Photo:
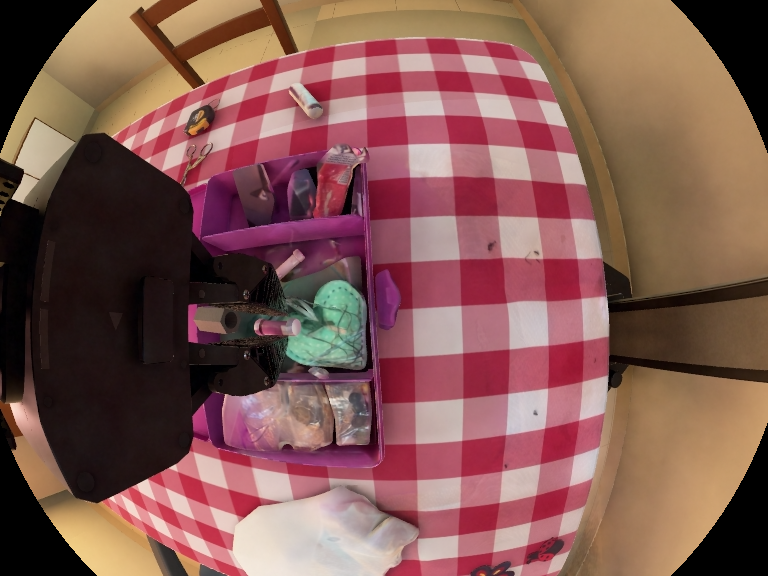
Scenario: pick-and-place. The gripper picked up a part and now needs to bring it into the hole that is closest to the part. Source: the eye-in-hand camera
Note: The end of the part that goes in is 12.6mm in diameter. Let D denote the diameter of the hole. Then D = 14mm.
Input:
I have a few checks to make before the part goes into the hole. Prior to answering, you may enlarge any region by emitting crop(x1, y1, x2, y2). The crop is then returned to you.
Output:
crop(210, 280, 320, 390)
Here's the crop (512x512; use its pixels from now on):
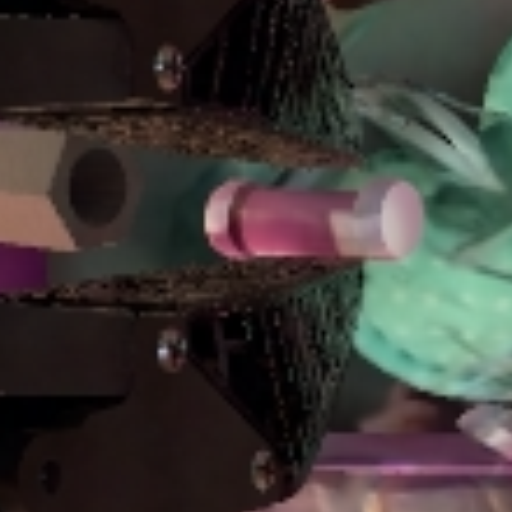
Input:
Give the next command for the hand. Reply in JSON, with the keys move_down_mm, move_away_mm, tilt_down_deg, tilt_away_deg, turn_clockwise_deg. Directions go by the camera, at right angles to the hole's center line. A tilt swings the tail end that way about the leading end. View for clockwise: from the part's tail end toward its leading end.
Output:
{"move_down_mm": -3.4, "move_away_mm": -1.9, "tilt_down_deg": 0, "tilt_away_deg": -1, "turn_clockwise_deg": 0}
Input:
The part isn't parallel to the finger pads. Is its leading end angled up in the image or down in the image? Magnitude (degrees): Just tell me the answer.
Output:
Up, 3°
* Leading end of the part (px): (229, 218)
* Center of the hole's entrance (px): (98, 187)
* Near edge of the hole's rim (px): (68, 185)
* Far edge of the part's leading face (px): (254, 219)
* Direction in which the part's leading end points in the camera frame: [-0.95, 0.03, 0.30]
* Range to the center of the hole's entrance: 24.0 cm
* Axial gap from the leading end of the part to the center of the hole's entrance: 31.8 mm
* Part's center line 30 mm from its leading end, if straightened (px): (372, 228)
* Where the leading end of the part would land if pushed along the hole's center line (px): (104, 207)
